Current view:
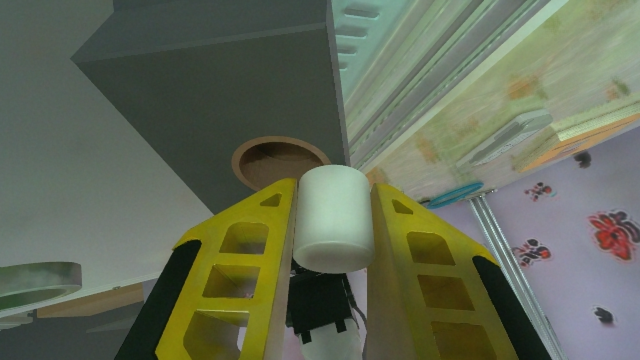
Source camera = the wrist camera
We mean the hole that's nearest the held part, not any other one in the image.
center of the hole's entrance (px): x=282, y=171
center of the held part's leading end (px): x=333, y=187
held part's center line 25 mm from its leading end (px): x=333, y=257
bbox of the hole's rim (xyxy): [239, 141, 325, 194]
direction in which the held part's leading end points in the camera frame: [0.03, -0.81, 0.59]
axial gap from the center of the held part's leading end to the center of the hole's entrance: 0.7 mm
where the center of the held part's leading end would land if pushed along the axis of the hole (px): x=333, y=185
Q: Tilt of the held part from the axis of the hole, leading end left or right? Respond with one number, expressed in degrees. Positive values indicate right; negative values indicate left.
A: -1
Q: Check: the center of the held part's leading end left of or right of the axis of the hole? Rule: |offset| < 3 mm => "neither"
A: right
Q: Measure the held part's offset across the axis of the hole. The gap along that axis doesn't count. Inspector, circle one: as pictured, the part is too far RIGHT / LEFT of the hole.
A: Right
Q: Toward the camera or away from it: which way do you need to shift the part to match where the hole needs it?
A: Toward
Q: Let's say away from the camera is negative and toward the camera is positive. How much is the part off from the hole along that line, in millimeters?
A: -5.8 mm
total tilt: 1°
